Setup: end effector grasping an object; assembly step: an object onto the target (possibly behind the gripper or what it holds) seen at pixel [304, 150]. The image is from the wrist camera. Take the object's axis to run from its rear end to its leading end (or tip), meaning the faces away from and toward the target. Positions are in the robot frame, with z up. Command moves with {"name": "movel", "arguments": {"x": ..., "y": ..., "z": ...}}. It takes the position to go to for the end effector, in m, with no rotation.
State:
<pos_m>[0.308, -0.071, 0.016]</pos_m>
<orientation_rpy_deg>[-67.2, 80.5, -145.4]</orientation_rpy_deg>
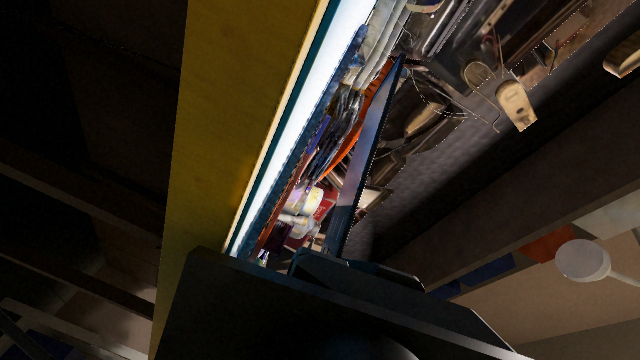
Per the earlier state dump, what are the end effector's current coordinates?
[0.308, -0.071, 0.016]

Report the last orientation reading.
[-67.2, 80.5, -145.4]

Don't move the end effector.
{"name": "movel", "arguments": {"x": 0.308, "y": -0.071, "z": 0.016}}
